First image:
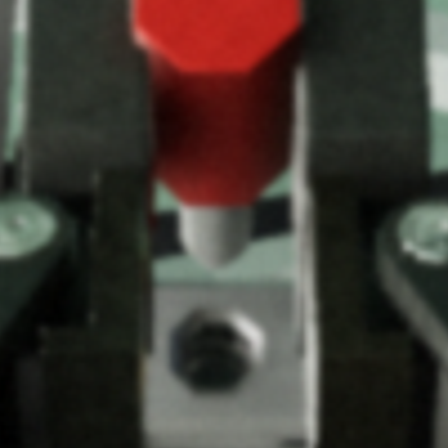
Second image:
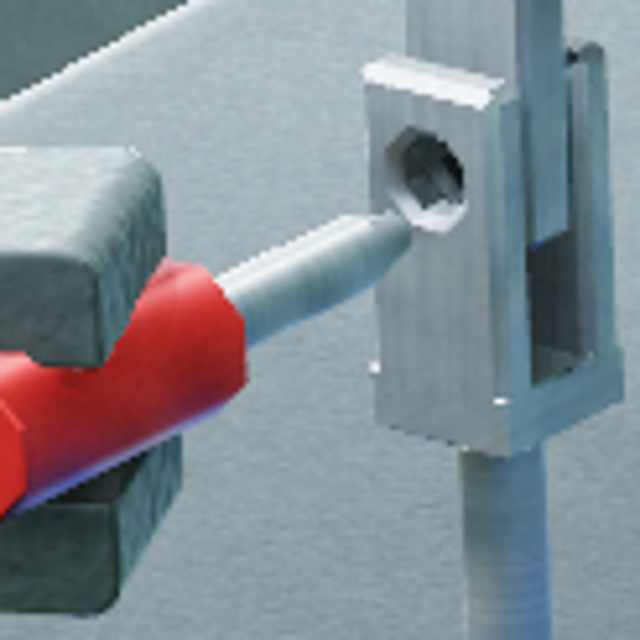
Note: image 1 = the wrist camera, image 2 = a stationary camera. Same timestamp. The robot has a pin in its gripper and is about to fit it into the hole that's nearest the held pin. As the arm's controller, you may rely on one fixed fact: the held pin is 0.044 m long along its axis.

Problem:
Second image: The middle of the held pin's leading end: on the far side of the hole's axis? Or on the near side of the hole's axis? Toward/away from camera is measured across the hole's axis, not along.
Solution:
near side
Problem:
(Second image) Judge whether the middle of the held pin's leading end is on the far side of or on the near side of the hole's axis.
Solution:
near side
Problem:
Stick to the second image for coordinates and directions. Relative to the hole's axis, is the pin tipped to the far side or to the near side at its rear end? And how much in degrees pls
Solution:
near side, 2°
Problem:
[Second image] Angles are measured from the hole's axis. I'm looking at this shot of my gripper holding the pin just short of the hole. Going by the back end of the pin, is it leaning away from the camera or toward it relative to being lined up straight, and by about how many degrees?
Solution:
Toward the camera, 2°
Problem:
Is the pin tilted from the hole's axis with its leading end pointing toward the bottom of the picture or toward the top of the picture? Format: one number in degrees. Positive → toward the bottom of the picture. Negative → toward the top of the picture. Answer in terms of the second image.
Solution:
-1
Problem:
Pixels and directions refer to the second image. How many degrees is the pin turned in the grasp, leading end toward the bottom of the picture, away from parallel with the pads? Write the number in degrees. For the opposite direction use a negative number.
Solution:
0
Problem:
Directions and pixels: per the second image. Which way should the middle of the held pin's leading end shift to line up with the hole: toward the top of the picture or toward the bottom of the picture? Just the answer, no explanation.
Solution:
up
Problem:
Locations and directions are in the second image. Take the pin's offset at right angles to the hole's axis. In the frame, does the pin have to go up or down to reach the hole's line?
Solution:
It has to go up in the frame.
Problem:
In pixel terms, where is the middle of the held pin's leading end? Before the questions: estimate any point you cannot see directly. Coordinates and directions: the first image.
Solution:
[216, 254]
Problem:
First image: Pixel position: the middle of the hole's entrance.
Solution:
[215, 351]
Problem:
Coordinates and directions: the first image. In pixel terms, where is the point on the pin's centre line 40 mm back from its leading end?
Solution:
[217, 21]
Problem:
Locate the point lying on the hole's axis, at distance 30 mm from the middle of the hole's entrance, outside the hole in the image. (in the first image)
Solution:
[219, 223]
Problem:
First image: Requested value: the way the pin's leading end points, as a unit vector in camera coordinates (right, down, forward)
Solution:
[0.02, 0.39, 0.92]
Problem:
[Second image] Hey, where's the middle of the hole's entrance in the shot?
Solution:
[427, 178]
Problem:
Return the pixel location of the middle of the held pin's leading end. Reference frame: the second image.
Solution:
[399, 232]
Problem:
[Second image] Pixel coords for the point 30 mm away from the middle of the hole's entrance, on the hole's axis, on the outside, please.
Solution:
[124, 316]
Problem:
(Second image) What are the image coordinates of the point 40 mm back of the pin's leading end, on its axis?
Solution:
[1, 425]
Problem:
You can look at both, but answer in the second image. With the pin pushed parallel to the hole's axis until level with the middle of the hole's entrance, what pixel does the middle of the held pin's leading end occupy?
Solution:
[483, 193]
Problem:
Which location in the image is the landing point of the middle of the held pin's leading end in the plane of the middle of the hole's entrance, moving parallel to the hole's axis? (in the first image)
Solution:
[215, 289]
